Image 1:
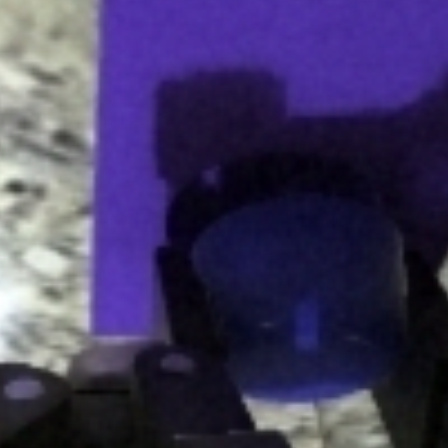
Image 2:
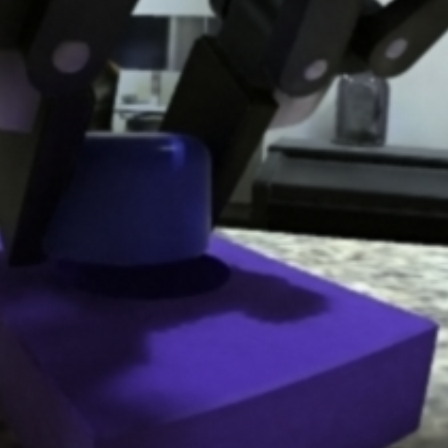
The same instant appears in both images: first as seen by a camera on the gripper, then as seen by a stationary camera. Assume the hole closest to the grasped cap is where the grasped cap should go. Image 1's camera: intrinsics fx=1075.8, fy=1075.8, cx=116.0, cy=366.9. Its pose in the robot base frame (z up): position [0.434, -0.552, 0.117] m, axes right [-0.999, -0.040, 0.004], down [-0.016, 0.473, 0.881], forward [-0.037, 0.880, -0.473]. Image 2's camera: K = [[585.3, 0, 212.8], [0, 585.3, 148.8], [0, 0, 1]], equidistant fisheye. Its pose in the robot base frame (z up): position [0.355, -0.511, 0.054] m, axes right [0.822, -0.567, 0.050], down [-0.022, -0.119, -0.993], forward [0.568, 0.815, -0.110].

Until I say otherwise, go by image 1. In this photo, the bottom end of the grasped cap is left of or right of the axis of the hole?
Right
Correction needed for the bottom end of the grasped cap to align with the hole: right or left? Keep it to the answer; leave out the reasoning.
Left
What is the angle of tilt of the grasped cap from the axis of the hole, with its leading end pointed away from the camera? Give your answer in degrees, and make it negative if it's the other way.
-3.3
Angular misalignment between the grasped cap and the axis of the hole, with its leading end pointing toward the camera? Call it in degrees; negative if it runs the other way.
3.3
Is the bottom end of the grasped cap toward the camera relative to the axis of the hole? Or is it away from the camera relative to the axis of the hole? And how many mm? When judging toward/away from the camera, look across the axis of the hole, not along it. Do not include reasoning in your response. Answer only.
Away, 1.8 mm
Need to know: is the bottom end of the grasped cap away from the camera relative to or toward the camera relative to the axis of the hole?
Away
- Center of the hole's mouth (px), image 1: [271, 221]
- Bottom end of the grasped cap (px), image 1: [294, 251]
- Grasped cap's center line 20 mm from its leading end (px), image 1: [303, 371]
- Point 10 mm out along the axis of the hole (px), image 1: [276, 276]
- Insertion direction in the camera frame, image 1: [0.00, -0.88, 0.47]
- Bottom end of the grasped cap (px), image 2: [124, 244]
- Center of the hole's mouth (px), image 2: [142, 267]
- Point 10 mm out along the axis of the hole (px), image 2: [144, 215]
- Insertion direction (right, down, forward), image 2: [-0.05, 0.99, 0.11]
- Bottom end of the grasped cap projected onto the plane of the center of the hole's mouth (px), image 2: [124, 268]
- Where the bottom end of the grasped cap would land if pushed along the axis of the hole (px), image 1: [292, 226]
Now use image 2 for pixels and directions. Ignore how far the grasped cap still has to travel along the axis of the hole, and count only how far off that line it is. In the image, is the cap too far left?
Yes
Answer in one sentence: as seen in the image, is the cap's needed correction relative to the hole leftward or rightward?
Its needed correction is rightward.
